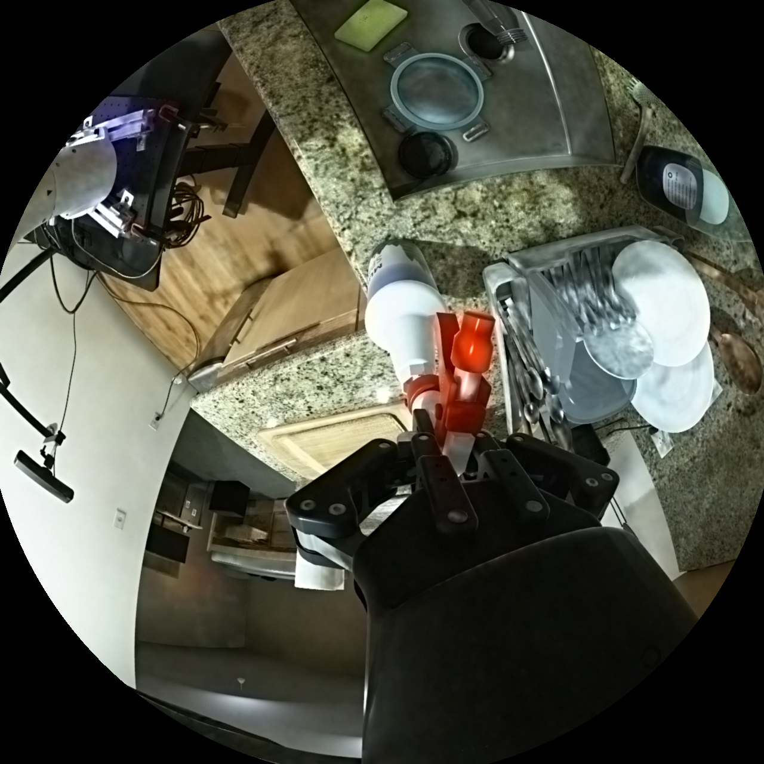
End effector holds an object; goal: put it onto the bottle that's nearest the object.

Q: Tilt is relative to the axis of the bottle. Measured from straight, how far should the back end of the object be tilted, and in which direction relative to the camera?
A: 20°, away from the camera
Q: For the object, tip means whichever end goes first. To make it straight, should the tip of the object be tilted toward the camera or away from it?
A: The tip should be tilted 20° toward the camera.
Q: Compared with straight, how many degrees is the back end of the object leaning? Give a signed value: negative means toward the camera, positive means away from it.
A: -20°
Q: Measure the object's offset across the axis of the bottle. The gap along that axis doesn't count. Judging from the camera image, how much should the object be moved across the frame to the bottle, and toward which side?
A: 7 mm toward the left
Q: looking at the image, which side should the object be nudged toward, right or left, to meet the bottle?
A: left
